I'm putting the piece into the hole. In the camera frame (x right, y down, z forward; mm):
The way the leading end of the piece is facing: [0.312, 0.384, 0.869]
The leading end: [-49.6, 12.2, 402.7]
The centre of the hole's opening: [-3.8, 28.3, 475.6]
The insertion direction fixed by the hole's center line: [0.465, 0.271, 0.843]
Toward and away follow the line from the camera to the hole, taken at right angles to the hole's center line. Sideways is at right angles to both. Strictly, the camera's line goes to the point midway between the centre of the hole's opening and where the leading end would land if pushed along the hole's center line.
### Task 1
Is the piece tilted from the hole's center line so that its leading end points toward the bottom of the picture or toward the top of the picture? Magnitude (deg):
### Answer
down, 9°

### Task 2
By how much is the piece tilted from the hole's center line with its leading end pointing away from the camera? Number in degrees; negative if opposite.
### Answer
6

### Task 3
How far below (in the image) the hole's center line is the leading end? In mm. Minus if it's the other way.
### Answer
9

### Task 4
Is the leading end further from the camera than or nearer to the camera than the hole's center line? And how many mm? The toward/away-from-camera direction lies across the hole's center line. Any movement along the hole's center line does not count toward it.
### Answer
further, 2 mm
